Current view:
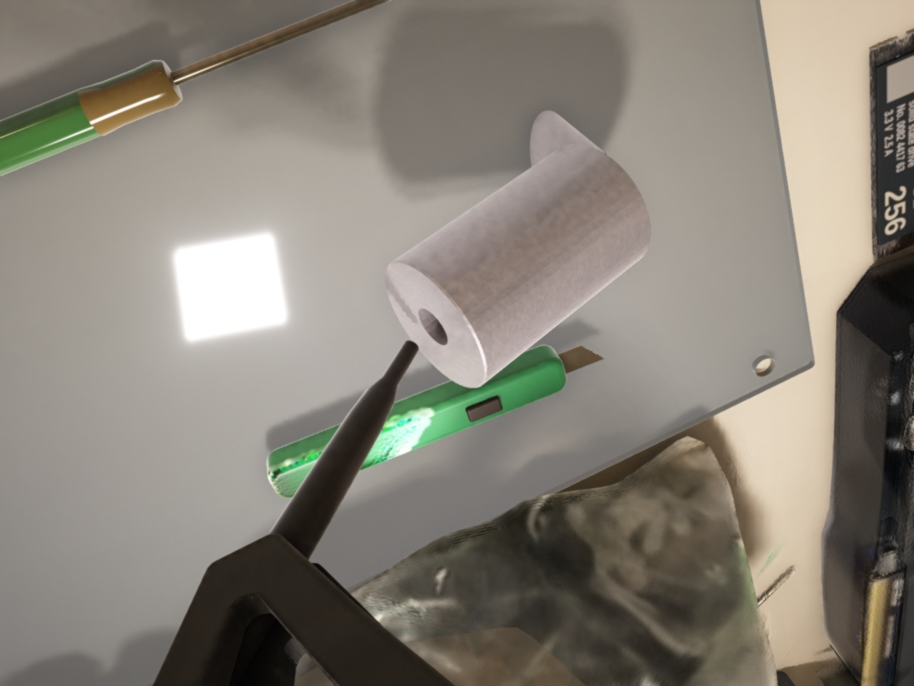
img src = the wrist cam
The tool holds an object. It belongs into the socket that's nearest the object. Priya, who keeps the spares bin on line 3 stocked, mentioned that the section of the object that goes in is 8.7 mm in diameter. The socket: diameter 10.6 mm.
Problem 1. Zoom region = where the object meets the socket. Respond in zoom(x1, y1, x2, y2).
zoom(300, 240, 520, 460)
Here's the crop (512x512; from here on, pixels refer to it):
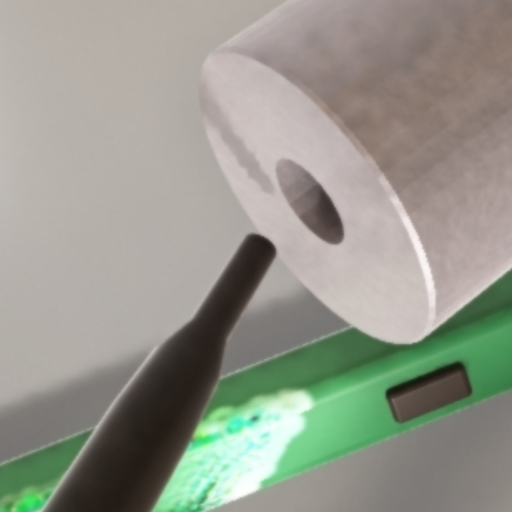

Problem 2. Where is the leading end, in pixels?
(259, 247)

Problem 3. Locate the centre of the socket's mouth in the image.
(309, 201)

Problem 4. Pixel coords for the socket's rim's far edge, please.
(294, 212)

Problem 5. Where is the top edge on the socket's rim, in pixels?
(278, 160)

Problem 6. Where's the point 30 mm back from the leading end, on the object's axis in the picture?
(130, 458)

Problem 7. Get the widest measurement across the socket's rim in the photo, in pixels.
103 px

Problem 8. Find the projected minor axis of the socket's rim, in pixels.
37 px

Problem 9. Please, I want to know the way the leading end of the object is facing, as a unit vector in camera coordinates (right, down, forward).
[0.37, -0.65, 0.66]

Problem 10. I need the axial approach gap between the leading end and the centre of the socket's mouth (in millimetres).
5.5 mm

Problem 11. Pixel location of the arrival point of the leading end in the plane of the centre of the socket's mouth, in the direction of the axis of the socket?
(299, 218)

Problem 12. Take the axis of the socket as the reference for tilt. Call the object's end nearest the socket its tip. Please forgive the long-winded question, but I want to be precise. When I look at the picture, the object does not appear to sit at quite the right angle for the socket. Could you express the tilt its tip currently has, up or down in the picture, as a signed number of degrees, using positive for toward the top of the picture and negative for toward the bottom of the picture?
+17°

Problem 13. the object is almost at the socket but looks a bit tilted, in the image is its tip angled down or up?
its tip is angled up.

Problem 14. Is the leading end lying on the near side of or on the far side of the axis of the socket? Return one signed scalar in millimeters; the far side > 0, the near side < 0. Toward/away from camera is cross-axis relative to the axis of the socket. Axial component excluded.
5.3

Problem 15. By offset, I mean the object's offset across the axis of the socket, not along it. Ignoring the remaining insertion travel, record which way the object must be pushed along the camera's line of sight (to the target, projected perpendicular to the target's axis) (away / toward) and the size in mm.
Toward, 5.3 mm

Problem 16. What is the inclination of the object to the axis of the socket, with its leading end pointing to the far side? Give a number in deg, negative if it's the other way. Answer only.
23

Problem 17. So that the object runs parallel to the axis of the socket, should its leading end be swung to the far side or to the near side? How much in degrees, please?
near side, 23°
